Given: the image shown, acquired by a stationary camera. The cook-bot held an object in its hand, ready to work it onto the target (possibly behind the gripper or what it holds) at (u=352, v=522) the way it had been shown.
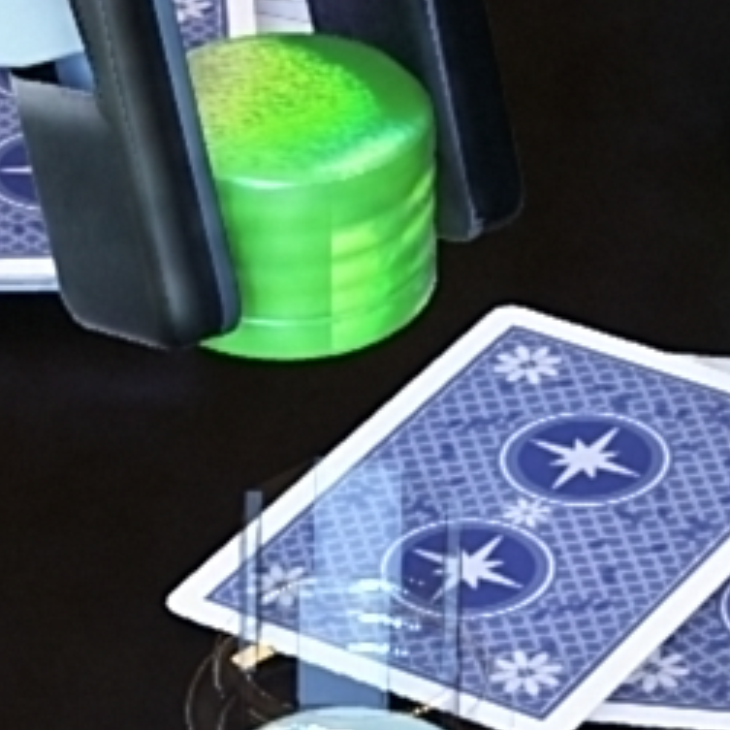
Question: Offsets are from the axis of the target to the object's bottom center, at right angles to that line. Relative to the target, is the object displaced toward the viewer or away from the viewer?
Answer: Away from the viewer
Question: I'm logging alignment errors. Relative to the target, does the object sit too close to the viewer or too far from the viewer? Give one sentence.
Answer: It sits too far from the viewer.
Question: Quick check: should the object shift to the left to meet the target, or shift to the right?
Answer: It should shift to the right.
